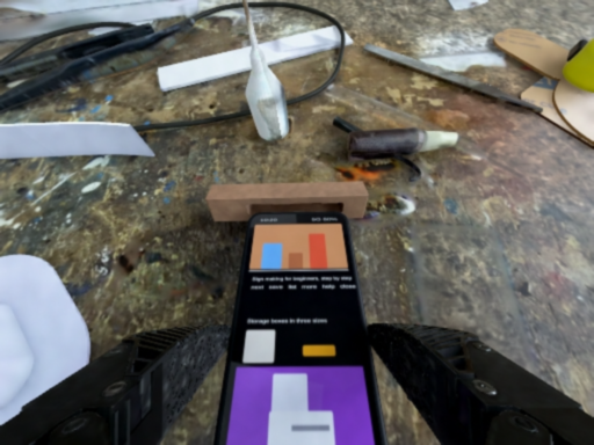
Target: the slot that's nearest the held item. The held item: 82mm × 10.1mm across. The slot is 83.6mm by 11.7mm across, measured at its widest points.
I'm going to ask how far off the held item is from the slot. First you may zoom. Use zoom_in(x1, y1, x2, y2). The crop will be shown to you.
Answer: zoom_in(140, 125, 460, 445)
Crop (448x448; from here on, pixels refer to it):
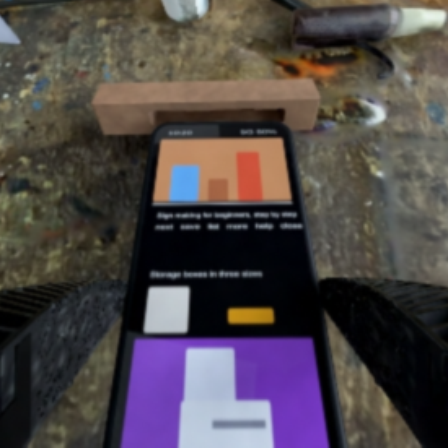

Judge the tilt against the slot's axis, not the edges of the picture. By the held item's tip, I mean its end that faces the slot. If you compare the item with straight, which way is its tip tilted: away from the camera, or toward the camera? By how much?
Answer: Toward the camera, 13 degrees

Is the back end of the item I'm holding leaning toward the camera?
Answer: No.

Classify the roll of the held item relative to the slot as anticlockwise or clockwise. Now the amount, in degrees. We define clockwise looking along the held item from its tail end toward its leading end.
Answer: 0 degrees
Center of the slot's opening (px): (217, 117)
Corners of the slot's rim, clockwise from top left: (147, 111), (286, 107), (283, 122), (151, 125)
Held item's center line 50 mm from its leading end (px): (222, 203)
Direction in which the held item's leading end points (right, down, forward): [0.00, -0.82, 0.57]
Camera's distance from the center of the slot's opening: 18.4 cm
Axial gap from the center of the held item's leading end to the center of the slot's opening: 7.2 mm
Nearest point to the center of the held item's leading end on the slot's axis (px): (217, 124)
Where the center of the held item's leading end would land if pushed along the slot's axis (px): (221, 117)
